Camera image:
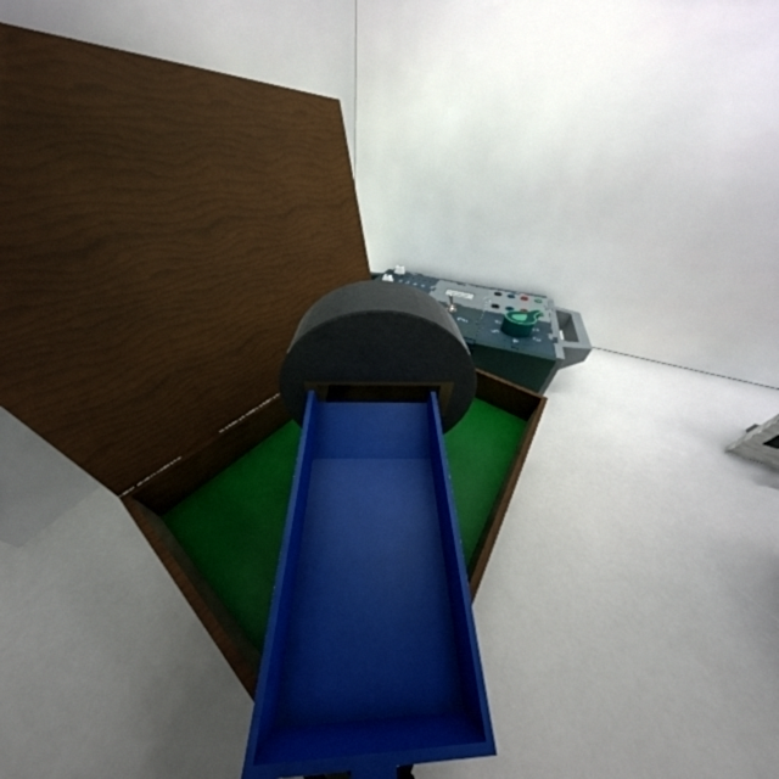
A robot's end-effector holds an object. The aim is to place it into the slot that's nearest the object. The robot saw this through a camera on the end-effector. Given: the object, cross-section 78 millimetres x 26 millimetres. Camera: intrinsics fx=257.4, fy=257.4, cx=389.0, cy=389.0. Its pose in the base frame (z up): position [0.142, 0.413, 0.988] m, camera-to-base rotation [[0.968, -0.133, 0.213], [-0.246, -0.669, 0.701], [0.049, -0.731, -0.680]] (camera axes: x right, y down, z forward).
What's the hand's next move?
Tilt the object's tail end 12° closer to the camera, pivoting on its leading end. Shift the object 5 mm right and 5 mm farther from the camera. Then guide it straight in.
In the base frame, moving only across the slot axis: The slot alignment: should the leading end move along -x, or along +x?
+x
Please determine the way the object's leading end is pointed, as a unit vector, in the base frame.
[0.20, 0.96, 0.20]
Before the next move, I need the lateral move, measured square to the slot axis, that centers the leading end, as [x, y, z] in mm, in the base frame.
[4.6, -1.0, -5.0]
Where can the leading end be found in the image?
(373, 402)
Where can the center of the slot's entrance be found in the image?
(379, 400)
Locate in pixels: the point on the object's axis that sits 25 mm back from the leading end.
(373, 437)
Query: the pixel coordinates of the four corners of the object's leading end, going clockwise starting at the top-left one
(308, 390), (435, 391), (427, 412), (315, 412)
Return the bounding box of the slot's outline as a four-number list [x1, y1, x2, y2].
[317, 385, 440, 414]
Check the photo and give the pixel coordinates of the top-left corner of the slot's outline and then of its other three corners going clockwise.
(317, 385), (440, 385), (434, 414), (323, 414)
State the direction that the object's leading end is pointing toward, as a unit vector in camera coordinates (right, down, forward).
[-0.04, -0.82, 0.58]
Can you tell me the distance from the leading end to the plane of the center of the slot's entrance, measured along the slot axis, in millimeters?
7
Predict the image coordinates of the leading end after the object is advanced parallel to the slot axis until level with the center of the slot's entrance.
(373, 395)
